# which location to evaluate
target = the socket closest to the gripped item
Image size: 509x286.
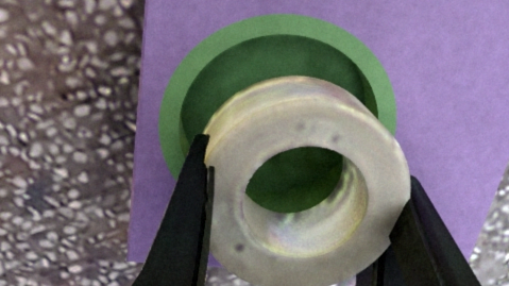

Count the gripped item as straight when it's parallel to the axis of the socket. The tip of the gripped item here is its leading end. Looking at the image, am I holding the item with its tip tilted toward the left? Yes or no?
Yes
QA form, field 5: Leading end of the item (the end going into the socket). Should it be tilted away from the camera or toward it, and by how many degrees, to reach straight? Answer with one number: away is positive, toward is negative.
-3°
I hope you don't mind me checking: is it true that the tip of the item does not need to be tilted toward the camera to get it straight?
No
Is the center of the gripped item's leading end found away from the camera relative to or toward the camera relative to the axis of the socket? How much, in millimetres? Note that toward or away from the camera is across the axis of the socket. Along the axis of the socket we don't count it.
Away, 7 mm
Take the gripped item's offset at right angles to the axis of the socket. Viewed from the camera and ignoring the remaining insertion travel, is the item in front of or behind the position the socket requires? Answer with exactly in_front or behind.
behind
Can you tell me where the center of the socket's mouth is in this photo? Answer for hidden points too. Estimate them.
x=280, y=131
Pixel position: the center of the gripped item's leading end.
x=290, y=165
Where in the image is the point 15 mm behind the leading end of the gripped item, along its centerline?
x=303, y=197
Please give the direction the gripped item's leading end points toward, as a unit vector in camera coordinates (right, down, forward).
[-0.15, -0.35, 0.92]
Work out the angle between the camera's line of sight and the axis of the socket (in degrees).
27 degrees
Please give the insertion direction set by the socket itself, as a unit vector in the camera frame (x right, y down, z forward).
[-0.13, -0.42, 0.90]
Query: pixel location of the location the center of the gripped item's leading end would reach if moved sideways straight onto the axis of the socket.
x=282, y=137
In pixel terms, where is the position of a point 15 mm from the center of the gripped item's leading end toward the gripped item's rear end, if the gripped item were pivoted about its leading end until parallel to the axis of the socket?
x=301, y=202
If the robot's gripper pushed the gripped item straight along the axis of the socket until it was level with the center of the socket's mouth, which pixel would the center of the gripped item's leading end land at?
x=288, y=158
